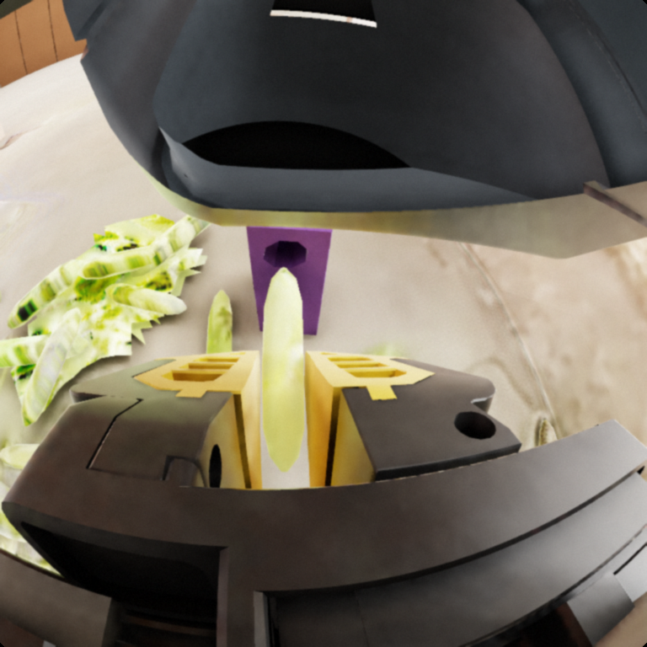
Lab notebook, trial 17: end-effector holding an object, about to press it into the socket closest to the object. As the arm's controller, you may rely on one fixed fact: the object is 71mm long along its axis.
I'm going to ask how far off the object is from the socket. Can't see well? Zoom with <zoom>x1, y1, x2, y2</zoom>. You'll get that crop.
<zoom>220, 210, 410, 400</zoom>
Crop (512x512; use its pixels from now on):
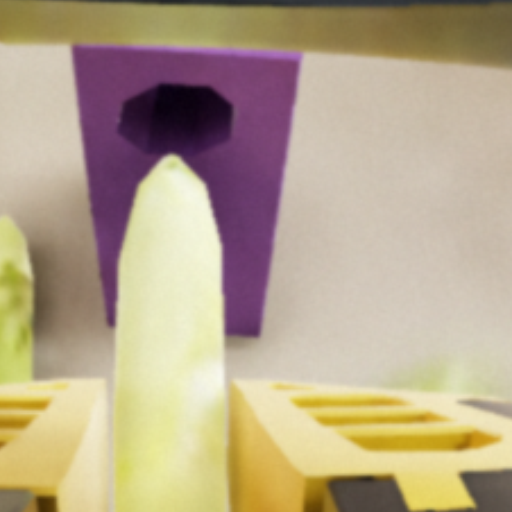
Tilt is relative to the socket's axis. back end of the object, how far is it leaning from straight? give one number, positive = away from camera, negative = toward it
+14.0°
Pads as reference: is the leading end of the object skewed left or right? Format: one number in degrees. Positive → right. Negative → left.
0.1
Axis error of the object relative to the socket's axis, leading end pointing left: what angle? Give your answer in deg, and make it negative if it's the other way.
5.9
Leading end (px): (171, 157)
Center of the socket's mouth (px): (176, 121)
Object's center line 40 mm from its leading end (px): (168, 451)
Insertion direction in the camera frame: [0.02, -0.84, 0.54]
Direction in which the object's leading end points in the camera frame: [-0.03, -0.95, 0.30]
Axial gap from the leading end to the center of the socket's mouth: 7.1 mm
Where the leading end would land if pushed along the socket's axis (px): (176, 121)
